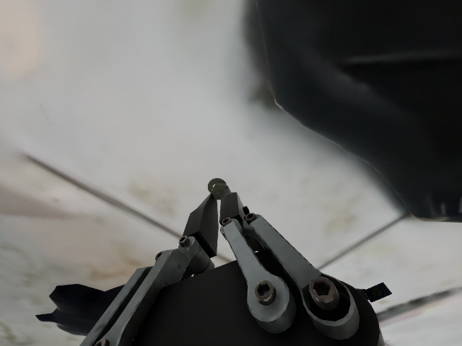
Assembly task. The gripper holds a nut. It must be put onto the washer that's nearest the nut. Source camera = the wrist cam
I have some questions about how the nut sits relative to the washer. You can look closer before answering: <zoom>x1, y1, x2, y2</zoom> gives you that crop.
<zoom>190, 140, 290, 240</zoom>
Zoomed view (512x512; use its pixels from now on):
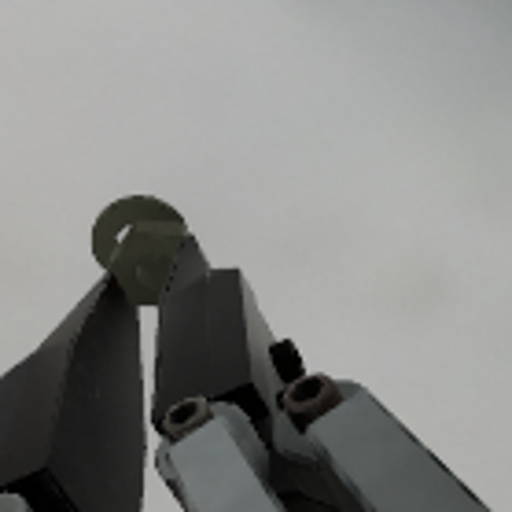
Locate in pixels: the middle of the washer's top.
[139, 244]
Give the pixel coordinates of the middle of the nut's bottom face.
[157, 255]
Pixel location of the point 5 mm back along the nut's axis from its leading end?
[156, 269]
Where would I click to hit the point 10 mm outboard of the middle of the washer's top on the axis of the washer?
[137, 276]
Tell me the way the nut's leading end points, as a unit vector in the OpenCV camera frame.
[-0.03, -0.38, 0.92]
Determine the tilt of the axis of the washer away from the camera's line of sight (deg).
32.5 degrees
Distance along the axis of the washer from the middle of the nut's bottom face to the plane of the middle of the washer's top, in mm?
3.0 mm
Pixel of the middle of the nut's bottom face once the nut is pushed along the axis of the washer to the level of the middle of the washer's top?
[157, 246]
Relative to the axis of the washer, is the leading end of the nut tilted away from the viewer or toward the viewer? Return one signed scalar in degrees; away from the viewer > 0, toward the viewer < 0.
+5.3
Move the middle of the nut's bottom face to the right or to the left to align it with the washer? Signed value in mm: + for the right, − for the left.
-3.2
